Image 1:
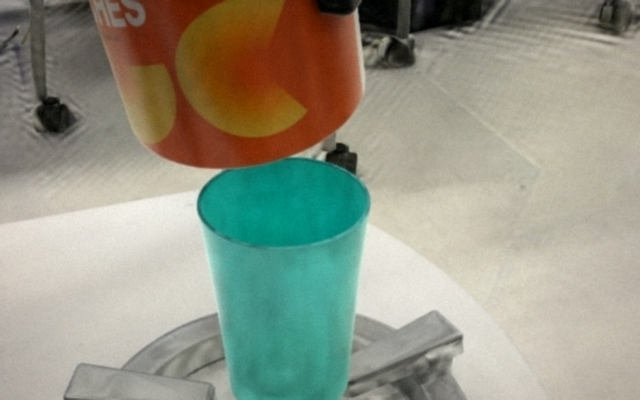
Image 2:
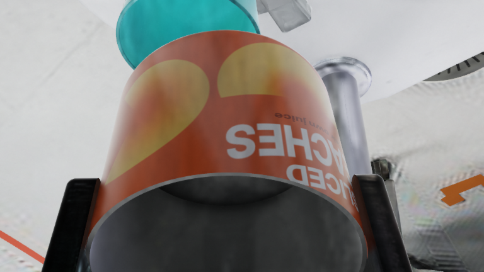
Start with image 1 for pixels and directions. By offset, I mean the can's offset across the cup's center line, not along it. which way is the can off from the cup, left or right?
left

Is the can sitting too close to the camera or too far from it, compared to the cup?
Too far

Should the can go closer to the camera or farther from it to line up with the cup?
Closer

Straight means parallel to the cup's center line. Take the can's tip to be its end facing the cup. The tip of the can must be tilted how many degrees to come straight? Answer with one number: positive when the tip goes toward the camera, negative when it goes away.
+9°

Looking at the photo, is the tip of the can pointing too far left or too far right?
It's pointing too far right.

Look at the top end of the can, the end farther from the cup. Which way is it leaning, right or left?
Left
